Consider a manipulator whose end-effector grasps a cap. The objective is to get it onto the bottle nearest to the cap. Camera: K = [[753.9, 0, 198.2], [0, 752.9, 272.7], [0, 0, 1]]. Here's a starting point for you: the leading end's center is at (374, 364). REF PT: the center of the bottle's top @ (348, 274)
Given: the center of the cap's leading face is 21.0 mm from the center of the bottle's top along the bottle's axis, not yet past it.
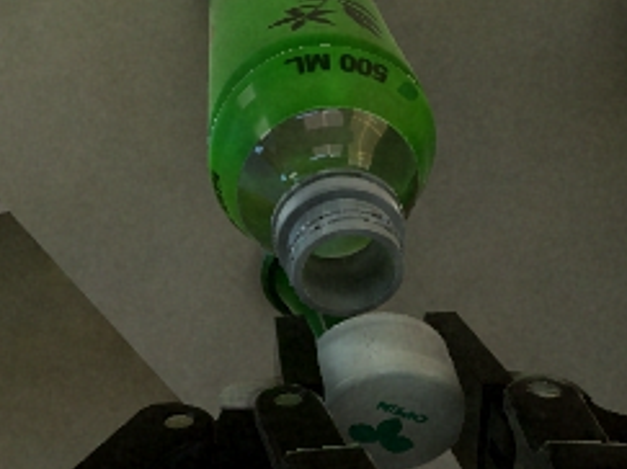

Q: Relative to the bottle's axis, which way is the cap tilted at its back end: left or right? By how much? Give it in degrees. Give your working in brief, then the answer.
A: Leading end at (374, 364)
10 mm back along its center line: (383, 399)
If it were straight, that would be at (383, 399)
The difference has a component of 0.2 px right
At about 5.13 px/mm, that's 0.2 / 5.13 = 0.0 mm
Its back end leans asin(0.0 / 10) = 0° that way
=> 0 degrees

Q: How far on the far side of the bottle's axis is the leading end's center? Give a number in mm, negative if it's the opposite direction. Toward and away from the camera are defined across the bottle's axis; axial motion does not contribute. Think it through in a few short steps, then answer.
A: Leading end at (374, 364), bottle at (348, 274)
Gap along the axis ≈ 21.0 mm
Pushed straight on, it lands at (359, 302)
Its miss has a component of 29.1 px to the far side
Scale that way ≈ 3.41 px/mm
Offset = 29.1 / 3.41 = 8.5 mm
=> 8.5
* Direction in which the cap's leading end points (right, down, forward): [0.02, -0.59, 0.81]
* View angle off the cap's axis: 44 degrees
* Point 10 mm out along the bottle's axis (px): (354, 302)
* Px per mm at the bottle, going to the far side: 3.5
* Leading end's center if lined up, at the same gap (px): (362, 336)
